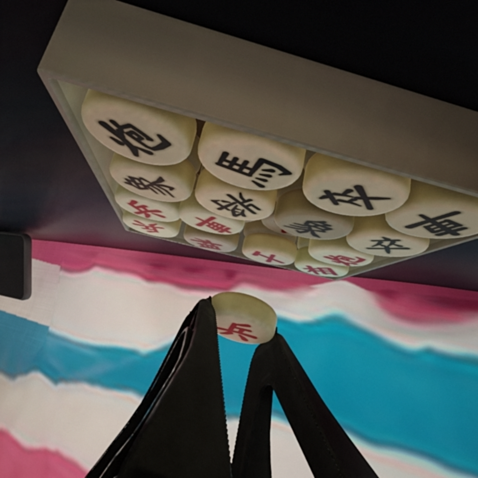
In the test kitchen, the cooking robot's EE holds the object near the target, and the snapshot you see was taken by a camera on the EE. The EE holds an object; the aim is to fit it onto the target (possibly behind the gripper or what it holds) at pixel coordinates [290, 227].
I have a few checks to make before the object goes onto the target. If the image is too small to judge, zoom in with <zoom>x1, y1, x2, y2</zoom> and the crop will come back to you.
<zoom>140, 120, 360, 340</zoom>
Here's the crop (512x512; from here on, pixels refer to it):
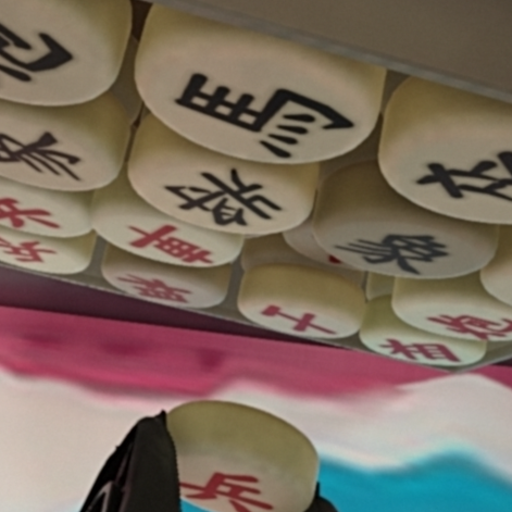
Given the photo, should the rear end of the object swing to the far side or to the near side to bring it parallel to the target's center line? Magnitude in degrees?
far side, 20°
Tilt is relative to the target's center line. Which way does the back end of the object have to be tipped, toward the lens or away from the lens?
Away from the lens
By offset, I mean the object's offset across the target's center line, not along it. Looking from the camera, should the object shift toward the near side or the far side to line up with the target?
Far side
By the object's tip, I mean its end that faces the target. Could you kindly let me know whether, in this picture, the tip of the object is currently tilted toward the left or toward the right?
The tip is tilted toward the right.
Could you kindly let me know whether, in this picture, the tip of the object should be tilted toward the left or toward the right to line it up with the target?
The tip should be tilted toward the left.
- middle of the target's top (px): (351, 249)
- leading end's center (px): (241, 437)
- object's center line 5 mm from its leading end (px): (233, 465)
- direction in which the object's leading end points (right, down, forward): [0.25, -0.77, 0.59]
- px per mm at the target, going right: 5.5
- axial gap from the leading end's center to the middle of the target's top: 38.1 mm
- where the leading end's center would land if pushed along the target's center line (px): (283, 223)
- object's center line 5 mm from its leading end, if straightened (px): (235, 468)
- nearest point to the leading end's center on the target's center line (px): (316, 456)
